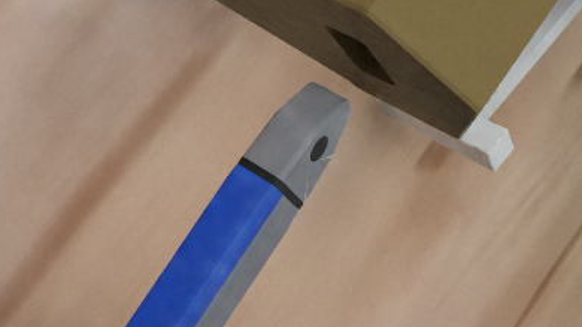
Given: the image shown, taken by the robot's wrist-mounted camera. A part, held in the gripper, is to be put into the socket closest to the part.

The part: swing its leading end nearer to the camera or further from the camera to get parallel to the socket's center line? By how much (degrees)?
1° nearer

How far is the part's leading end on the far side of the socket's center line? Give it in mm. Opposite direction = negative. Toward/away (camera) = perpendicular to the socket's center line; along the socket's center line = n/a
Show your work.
Leading end at (332, 92), socket at (361, 56)
Gap along the axis ≈ 6.0 mm
Pushed straight in, it lands at (357, 58)
Its miss has a component of 3.7 px further from the camera
Scale that way ≈ 1.58 px/mm
Offset = 3.7 / 1.58 = 2.3 mm
So: +2.3

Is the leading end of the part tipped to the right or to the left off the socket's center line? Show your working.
Leading end at (332, 92)
30 mm back along its center line: (211, 273)
If it were straight, that would be at (205, 269)
The difference has a component of 7.1 px to the right
At about 7.41 px/mm, that's 7.1 / 7.41 = 1.0 mm
Its rear end leans asin(1.0 / 30) = 2° that way, so its leading end points to the left
So: left

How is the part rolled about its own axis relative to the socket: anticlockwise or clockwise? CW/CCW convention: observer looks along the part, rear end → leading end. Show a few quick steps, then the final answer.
Across its leading end, its midline runs from (312, 81) to (352, 103)
Matched to the socket, that would run from (314, 84) to (351, 101)
So it's rolled about 12° clockwise
So: clockwise
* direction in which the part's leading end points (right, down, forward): [0.56, -0.81, 0.16]
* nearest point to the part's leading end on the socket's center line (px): (335, 91)
